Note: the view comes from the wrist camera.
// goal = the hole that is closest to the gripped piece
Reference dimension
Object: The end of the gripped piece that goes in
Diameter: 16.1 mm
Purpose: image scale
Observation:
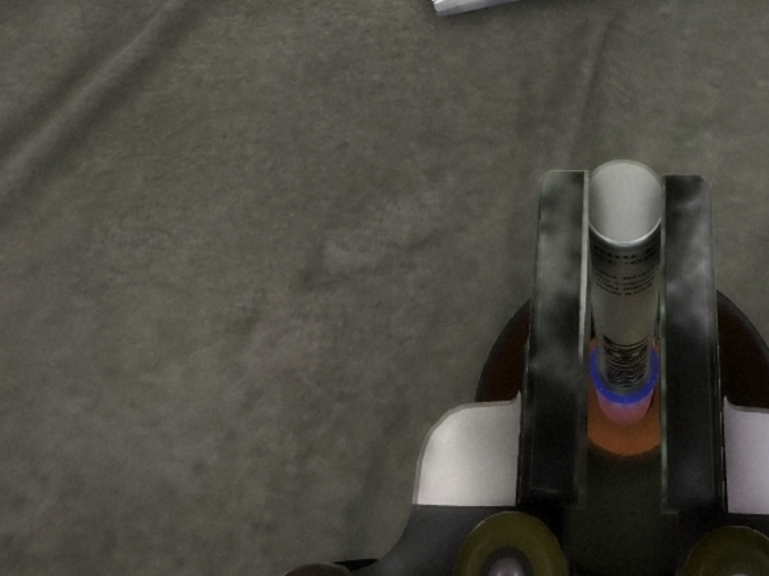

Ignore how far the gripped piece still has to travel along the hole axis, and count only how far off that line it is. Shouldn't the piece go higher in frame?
Yes
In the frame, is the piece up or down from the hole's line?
It's down from the line in the frame.
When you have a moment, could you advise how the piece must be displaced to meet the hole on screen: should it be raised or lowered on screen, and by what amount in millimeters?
Raised, 2.0 mm
